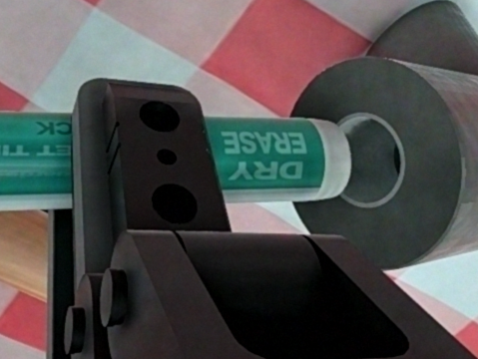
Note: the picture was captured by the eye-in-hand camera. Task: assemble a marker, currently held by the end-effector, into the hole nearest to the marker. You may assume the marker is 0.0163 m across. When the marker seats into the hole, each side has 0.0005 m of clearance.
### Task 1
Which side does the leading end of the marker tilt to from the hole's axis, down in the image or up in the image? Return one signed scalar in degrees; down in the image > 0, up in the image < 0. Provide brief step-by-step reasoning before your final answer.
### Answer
Leading end at [332, 158]
50 mm back along its center line: [95, 159]
If it were straight, that would be at [147, 160]
The difference has a component of 1.2 px up in the image
At about 6.19 px/mm, that's 1.2 / 6.19 = 0.2 mm
Its back end leans asin(0.2 / 50) = 0° that way
So: 0
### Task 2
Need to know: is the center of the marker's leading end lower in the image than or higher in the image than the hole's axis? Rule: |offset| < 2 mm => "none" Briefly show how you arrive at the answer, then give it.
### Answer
Leading end at [332, 158], hole at [362, 159]
Gap along the axis ≈ 4.4 mm
Pushed straight in, it lands at [344, 158]
Its miss has a component of 0.9 px up in the image
Scale that way ≈ 4.93 px/mm
Offset = 0.9 / 4.93 = 0.2 mm
So: none
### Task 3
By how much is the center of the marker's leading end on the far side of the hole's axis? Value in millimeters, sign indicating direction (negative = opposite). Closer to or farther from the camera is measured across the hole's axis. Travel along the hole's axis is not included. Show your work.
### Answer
Leading end at [332, 158], hole at [362, 159]
Gap along the axis ≈ 4.4 mm
Pushed straight in, it lands at [344, 158]
Its miss has a component of 18.7 px away from the camera
Scale that way ≈ 4.09 px/mm
Offset = 18.7 / 4.09 = 4.6 mm
So: 4.6
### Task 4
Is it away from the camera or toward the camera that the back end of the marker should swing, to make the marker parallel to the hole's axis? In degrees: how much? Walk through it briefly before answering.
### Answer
If it were straight, the marker would be seen about 35° from end-on
It's seen about 56° from end-on
Its back end leans 56 - 35 = 21° away from the camera, so its leading end points toward the camera
So: toward, 21°
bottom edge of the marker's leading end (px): [334, 197]
